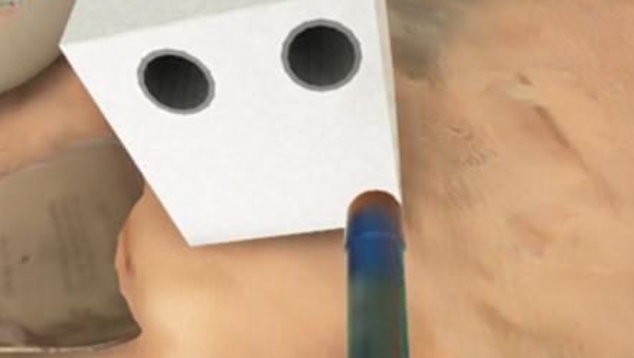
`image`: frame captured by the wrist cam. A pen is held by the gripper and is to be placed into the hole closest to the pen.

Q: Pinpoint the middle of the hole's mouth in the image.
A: (321, 57)
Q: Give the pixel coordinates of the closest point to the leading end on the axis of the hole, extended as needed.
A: (317, 194)
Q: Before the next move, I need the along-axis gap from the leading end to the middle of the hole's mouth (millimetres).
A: 31 mm
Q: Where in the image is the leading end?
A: (374, 203)
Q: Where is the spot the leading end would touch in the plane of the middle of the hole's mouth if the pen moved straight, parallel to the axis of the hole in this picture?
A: (369, 67)
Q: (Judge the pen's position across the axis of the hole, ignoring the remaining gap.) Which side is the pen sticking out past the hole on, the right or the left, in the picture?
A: right
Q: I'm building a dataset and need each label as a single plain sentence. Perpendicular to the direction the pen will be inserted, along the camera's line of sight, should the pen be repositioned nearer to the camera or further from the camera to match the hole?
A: It should be repositioned nearer to the camera.
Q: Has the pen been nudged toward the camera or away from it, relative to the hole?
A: Away from it
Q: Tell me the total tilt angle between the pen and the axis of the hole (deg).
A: 0°
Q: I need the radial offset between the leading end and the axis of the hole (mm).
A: 9 mm
